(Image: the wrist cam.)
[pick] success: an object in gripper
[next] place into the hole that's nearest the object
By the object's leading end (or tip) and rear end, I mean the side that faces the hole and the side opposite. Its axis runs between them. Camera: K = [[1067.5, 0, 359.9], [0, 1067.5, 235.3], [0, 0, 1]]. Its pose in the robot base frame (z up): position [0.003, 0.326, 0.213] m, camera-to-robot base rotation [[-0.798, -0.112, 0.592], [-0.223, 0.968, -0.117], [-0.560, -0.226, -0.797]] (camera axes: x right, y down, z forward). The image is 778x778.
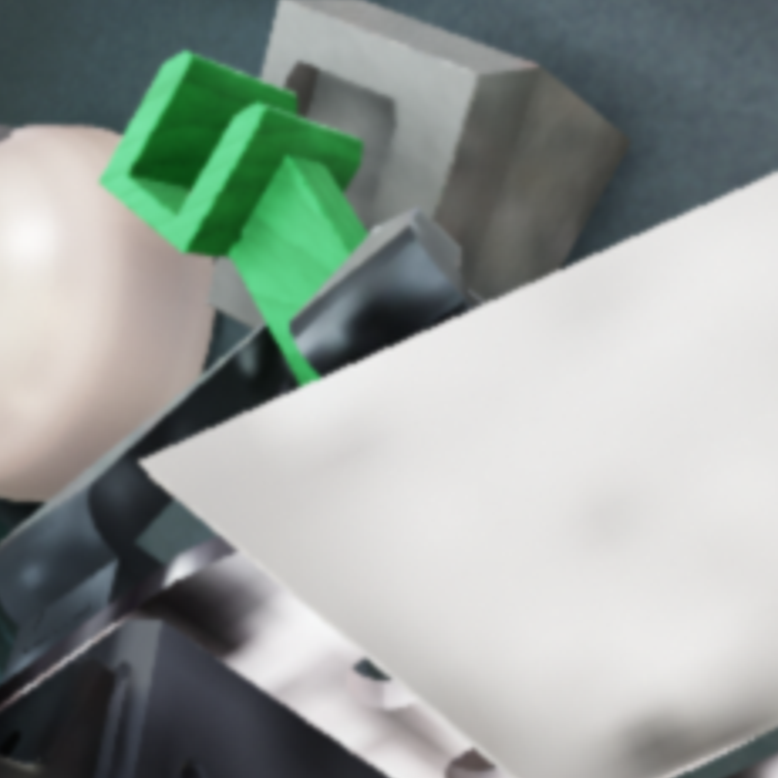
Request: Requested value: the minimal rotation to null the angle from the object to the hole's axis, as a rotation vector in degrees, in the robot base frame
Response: [-15, 2, -3]
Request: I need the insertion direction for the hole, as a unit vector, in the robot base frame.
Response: [0.12, -0.39, -0.91]
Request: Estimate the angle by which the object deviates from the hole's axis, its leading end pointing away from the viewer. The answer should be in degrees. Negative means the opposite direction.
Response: 7
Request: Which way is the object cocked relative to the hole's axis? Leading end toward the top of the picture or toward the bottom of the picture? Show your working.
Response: Leading end at (294, 177)
30 mm back along its center line: (211, 156)
If it were straight, that would be at (202, 199)
The difference has a component of 40.1 px toward the top of the picture
At about 5.56 px/mm, that's 40.1 / 5.56 = 7.2 mm
Its rear end leans asin(7.2 / 30) = 14° that way, so its leading end points toward the bottom of the picture
Answer: Down
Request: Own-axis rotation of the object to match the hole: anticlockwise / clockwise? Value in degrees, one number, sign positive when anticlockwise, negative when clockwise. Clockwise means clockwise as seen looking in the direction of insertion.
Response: 10
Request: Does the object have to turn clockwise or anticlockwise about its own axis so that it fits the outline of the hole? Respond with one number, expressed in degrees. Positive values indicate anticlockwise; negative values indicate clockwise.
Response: 10
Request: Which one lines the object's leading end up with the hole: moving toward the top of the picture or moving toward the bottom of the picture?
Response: Up
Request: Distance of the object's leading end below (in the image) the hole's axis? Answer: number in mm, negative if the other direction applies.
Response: 3.4
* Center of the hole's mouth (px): (325, 153)
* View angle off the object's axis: 31°
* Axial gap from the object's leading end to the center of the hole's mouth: 15.3 mm
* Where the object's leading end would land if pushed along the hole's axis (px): (333, 167)
